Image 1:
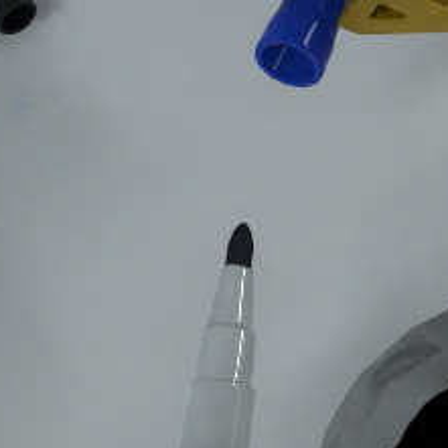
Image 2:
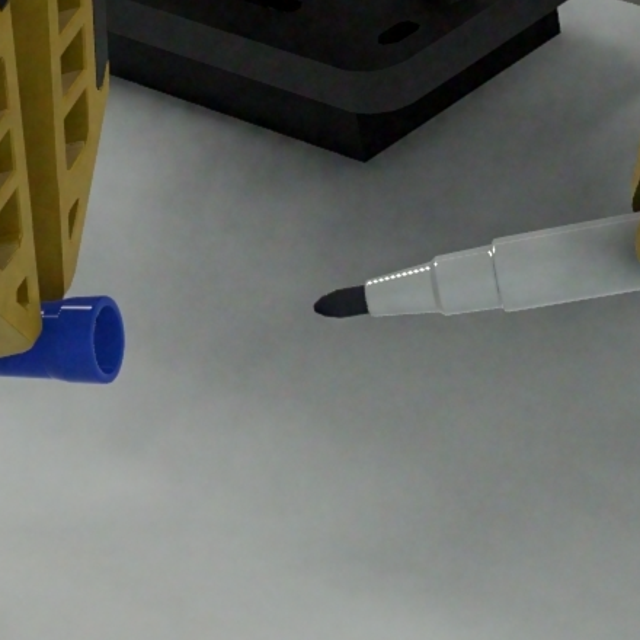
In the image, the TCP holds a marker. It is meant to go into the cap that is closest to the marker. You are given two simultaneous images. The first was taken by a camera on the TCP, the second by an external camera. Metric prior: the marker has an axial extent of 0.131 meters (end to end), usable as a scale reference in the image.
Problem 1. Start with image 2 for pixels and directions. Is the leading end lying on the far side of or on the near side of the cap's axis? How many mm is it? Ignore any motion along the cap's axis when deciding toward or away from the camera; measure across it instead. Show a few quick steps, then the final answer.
Image 2: leading end at (313, 308), cap at (108, 339)
Image 1: leading end at (243, 223), cap at (287, 64)
Let g be the gap along the axis, d the offset away from image 2's camera, and s the offset downward in image 2
s ≈ -4.7 mm
In image 2 it looks 31.7 mm out along the axis: 0.92 g + 0.4 d = 31.7
In image 1 it looks 4.5 mm across the axis (right is positive): 0.84 d - 0.54 s = 4.5
Solving: g = 33.4 mm, d = 2.3 mm
Final answer: 2.3 mm to the far side
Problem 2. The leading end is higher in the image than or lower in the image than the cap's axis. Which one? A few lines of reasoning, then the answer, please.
Leading end at (313, 308), cap at (108, 339)
Gap along the axis ≈ 33.6 mm
Pushed straight in, it lands at (113, 309)
Its miss has a component of 30.0 px toward the top of the picture
Scale that way ≈ 6.37 px/mm
Offset = 30.0 / 6.37 = 4.7 mm
Final answer: Higher
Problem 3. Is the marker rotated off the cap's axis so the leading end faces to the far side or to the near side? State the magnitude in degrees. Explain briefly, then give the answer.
If it were straight, the marker would be seen about 69° from end-on
It's seen about 82° from end-on
Its back end leans 82 - 69 = 13° to the far side, so its leading end points to the near side
Final answer: 13 deg to the near side
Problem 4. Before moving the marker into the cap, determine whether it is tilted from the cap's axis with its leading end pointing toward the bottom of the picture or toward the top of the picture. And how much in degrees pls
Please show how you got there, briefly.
Leading end at (313, 308)
30 mm back along its center line: (505, 274)
If it were straight, that would be at (499, 306)
The difference has a component of 32.4 px toward the top of the picture
At about 6.58 px/mm, that's 32.4 / 6.58 = 4.9 mm
Its back end leans asin(4.9 / 30) = 9° that way, so its leading end points toward the bottom of the picture
Final answer: 9 deg down
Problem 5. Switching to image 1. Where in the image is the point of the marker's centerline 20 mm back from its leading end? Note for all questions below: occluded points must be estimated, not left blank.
(229, 332)
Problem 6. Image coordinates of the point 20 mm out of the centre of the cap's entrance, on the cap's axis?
(247, 154)
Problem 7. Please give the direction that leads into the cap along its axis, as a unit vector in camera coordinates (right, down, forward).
[0.41, -0.89, 0.19]
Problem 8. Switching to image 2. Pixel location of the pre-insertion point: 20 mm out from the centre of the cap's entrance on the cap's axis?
(226, 339)
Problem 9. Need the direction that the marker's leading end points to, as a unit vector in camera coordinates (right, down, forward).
[-0.97, 0.17, 0.16]
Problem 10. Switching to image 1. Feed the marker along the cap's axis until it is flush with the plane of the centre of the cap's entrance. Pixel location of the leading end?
(313, 67)
